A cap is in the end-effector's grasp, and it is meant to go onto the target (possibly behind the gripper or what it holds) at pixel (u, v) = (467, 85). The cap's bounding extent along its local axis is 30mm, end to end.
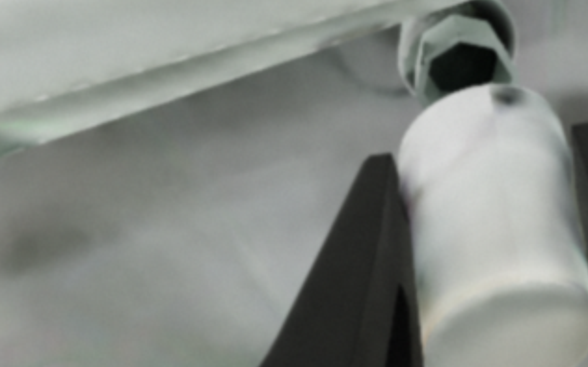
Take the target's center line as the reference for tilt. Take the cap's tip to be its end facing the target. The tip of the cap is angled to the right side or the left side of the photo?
It is angled to the left side.
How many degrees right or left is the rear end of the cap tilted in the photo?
3° right.
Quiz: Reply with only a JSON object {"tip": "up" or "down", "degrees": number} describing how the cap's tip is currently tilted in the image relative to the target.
{"tip": "up", "degrees": 24}
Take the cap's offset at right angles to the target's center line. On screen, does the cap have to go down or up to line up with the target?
Up
